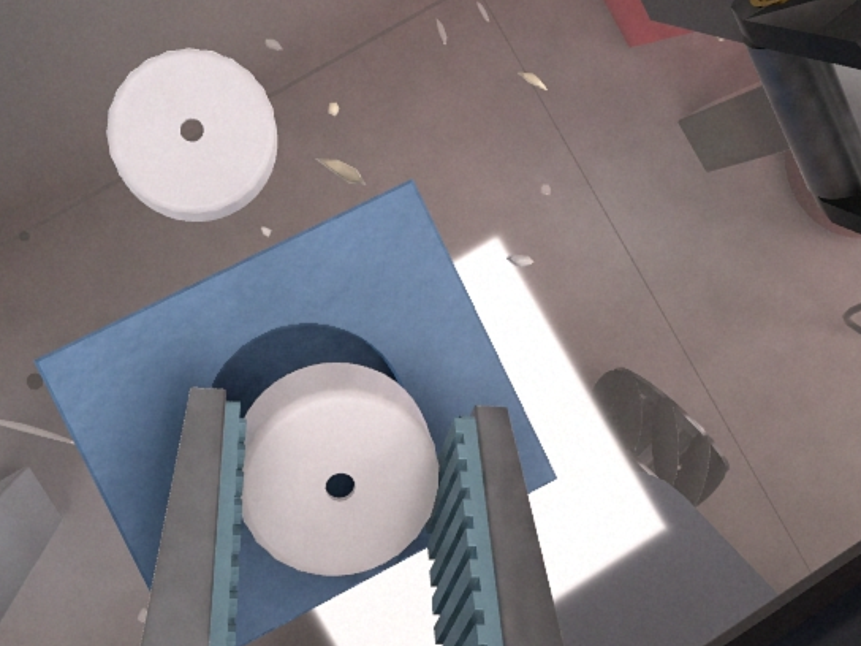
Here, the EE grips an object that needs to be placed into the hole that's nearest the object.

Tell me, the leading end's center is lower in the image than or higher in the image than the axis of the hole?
lower
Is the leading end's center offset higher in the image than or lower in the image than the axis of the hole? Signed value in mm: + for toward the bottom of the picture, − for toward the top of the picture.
+3
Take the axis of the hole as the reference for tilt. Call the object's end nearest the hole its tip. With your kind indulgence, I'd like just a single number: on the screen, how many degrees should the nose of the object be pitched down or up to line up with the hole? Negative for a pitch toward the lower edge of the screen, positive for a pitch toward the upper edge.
-14°
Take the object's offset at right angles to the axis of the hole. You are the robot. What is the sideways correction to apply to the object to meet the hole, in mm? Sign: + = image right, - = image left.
-3 mm
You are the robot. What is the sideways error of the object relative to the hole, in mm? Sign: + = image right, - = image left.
+3 mm
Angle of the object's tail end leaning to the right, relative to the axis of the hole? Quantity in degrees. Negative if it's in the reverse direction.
+1
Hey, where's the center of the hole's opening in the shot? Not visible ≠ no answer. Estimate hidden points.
[308, 428]
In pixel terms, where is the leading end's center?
[333, 456]
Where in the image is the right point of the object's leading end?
[429, 453]
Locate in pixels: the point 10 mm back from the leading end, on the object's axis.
[339, 482]
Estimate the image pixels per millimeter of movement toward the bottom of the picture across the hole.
6.0
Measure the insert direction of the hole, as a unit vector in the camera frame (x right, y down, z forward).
[-0.13, 0.02, 0.99]
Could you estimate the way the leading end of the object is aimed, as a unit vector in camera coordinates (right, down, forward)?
[-0.14, -0.23, 0.96]
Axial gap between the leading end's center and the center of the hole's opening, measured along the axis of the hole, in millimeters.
Unclear from nearly end-on: about 9 to 27 mm. A side view would help.
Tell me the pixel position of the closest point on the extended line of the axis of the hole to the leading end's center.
[311, 436]
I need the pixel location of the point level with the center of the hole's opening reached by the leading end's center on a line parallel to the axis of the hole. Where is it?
[328, 446]
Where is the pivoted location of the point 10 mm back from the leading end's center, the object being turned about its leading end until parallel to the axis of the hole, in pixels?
[338, 466]
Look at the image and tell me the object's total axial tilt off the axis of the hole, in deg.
14
